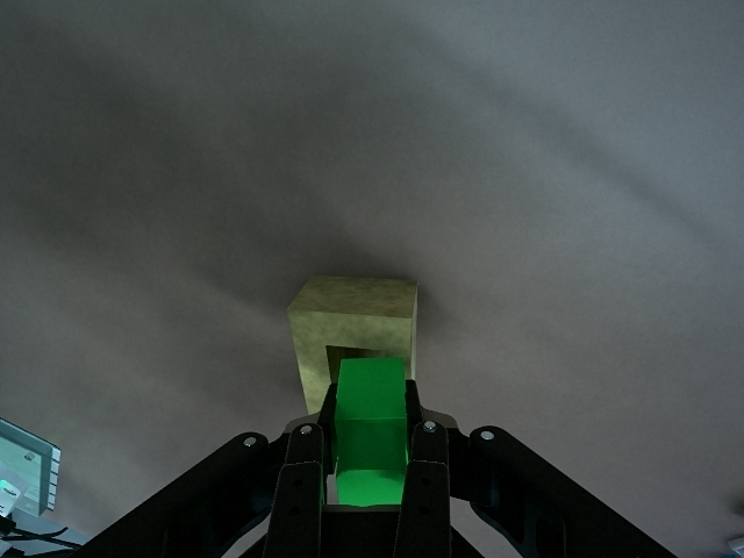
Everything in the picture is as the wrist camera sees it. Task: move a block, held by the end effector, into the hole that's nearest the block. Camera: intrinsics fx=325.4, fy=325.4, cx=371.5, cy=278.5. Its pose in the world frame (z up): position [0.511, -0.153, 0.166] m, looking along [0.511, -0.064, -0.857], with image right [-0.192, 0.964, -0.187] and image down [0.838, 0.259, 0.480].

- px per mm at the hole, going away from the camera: 1.2

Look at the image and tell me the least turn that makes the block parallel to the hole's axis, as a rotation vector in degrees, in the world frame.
[10, 3, 0]
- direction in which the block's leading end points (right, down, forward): [0.01, -0.47, 0.88]

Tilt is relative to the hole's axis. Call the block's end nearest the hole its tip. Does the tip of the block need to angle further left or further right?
Further right

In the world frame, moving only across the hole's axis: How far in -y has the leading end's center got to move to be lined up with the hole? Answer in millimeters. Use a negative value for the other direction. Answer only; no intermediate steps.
10.3

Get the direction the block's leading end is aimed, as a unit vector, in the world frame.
[0.05, -0.17, -0.98]
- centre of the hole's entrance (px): (358, 390)

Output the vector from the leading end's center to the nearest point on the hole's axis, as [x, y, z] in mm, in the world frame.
[2.2, -10.3, 0.0]
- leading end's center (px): (374, 401)
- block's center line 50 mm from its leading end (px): (374, 497)

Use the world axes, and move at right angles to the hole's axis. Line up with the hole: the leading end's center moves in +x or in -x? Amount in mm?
+x, 2.2 mm
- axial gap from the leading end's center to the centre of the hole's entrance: 5.5 mm
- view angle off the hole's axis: 50 degrees
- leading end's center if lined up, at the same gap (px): (356, 398)

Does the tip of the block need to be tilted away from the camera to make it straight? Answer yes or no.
no

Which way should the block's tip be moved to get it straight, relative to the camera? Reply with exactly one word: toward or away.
toward
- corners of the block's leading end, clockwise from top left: (341, 358), (402, 356), (403, 437), (351, 438)

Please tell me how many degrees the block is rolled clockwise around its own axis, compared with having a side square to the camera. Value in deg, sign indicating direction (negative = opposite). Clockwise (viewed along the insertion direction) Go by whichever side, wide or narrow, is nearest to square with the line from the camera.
-3
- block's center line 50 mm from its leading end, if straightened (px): (353, 496)

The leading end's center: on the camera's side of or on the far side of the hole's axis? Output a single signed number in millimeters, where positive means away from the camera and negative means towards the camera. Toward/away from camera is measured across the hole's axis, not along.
-2.0
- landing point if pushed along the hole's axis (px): (376, 393)

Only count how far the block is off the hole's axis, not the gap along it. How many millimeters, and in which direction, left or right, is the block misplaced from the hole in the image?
10.3 mm, right

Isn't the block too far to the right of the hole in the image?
Yes
